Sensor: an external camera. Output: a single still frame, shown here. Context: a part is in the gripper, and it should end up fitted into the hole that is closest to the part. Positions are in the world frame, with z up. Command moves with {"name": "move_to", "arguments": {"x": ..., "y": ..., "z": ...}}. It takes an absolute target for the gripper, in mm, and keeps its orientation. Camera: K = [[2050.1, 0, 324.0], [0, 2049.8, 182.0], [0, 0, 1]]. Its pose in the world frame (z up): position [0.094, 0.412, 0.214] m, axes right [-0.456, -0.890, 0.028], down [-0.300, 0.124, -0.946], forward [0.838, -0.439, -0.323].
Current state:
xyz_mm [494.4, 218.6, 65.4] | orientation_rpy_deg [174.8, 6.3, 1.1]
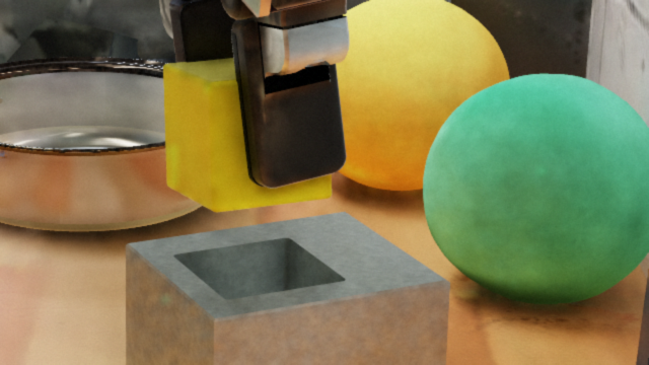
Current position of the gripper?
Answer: [494.4, 218.6, 65.4]

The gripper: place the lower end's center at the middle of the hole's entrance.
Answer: {"name": "move_to", "arguments": {"x": 493.8, "y": 216.0, "z": 47.0}}

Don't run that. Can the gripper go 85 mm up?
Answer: {"name": "move_to", "arguments": {"x": 494.4, "y": 218.6, "z": 150.4}}
